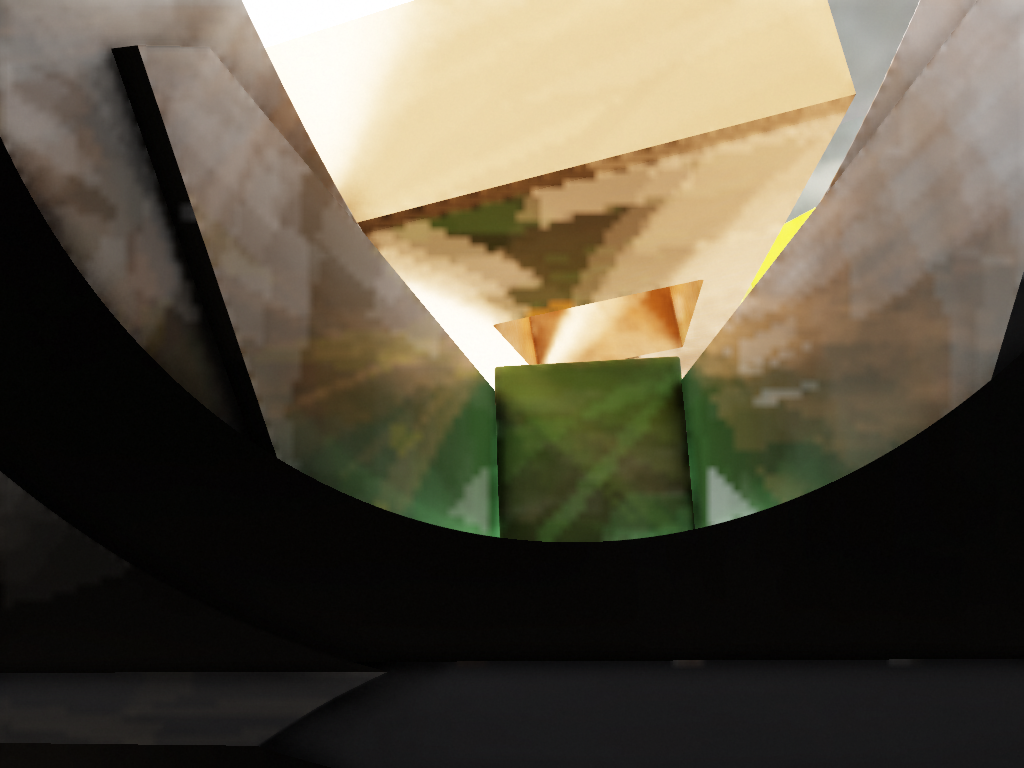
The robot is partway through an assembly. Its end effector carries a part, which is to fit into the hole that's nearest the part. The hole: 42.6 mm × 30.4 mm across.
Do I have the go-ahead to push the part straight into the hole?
Not yet. Tilt the part's back end 7° right, pivoting on its leading end. Turn it 6° counterclockwise, as seen from its back end. Move the part 4.7 mm right and 4.0 mm away from the camera. Then guide it straight in.
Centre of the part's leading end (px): (584, 383)
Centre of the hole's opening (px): (603, 337)
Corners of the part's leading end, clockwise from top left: (493, 365), (680, 355), (648, 395), (519, 402)
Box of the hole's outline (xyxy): [492, 278, 704, 375]
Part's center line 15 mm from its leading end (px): (589, 473)
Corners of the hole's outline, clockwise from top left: (492, 324), (704, 278), (682, 347), (539, 375)
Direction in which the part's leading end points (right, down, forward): [-0.04, -0.98, 0.17]
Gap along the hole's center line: 8.1 mm
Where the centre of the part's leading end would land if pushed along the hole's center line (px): (575, 337)
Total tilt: 7°
